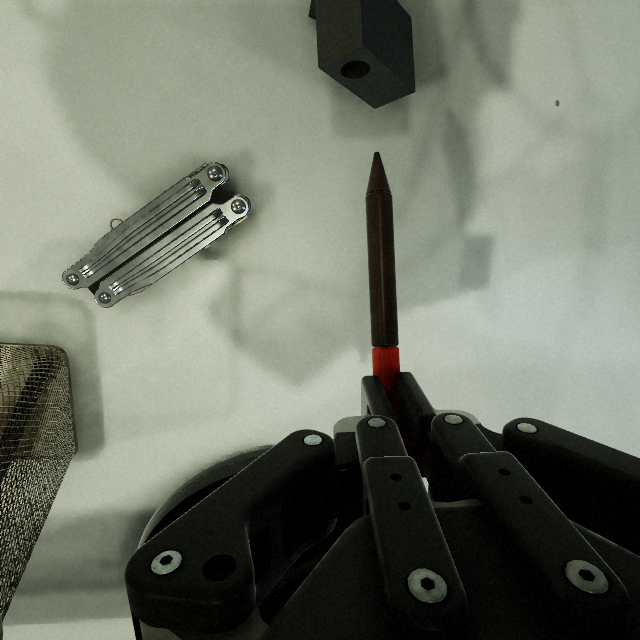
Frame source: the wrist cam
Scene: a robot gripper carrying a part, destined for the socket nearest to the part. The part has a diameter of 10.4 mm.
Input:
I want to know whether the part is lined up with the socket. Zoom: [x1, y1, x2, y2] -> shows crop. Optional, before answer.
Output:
[260, 40, 500, 280]
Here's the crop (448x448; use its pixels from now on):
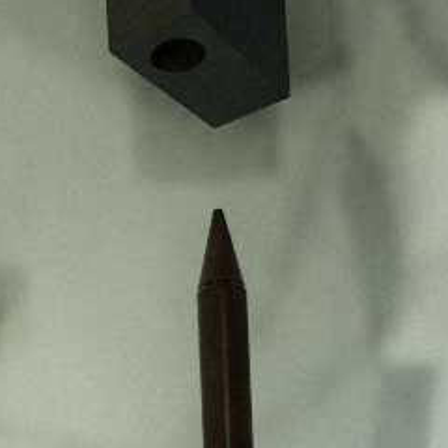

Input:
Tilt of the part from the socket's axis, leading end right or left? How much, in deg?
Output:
right, 0.4°

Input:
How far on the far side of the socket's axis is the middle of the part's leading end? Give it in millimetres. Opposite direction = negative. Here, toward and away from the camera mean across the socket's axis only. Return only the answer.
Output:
-0.7

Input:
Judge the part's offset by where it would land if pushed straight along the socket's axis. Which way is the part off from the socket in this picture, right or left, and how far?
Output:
Right, 6.6 mm

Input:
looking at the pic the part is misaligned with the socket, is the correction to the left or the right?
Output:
to the left
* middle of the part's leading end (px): (217, 210)
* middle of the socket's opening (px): (177, 56)
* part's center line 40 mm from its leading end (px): (226, 403)
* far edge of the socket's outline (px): (179, 72)
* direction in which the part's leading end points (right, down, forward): [-0.04, -1.00, 0.02]
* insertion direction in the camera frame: [-0.04, -1.00, 0.04]
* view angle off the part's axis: 68.3°
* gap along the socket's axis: 33.9 mm
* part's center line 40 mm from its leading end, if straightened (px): (227, 402)
